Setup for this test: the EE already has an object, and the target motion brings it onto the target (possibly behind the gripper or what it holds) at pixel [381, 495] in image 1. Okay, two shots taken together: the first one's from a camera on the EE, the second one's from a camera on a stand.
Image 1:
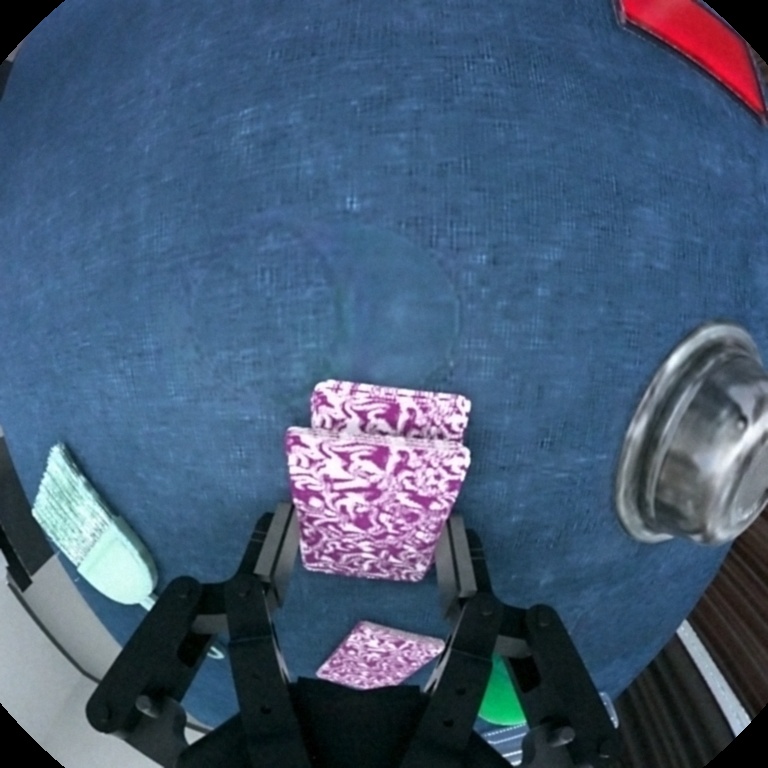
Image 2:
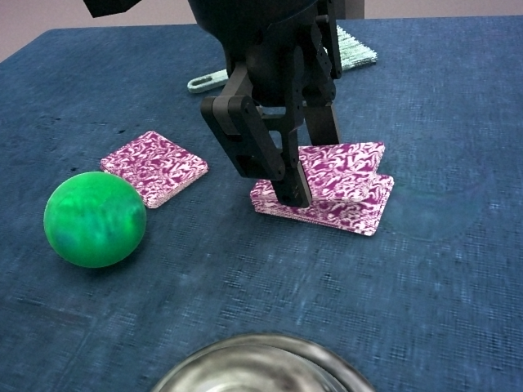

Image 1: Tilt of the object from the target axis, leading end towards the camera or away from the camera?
Towards
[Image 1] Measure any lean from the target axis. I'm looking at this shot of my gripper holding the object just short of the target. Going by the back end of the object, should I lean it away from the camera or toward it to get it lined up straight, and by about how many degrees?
Toward the camera, 15°
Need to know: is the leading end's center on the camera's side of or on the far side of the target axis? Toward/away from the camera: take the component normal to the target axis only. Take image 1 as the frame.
Far side
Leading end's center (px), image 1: (369, 518)
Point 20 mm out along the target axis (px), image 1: (379, 525)
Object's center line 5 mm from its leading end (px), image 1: (368, 528)
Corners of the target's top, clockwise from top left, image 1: (316, 385), (468, 400), (431, 571), (316, 560)
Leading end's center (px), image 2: (317, 174)
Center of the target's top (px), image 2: (321, 190)
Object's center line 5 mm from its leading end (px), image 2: (314, 168)
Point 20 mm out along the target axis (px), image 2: (319, 169)
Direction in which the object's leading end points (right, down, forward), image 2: [0.38, 0.73, 0.56]
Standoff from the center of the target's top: 0.0112 m
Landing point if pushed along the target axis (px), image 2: (318, 185)
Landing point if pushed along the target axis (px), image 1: (371, 502)
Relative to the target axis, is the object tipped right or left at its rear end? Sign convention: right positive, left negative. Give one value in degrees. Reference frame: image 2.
-14
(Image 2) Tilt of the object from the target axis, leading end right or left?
Right
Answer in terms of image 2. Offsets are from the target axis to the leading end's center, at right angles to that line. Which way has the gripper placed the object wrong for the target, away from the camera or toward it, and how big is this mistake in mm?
Away from the camera, 5.5 mm.
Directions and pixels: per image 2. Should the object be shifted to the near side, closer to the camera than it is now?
Yes
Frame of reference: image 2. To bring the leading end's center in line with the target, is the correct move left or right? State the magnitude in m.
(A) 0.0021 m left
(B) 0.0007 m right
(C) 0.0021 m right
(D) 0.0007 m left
C
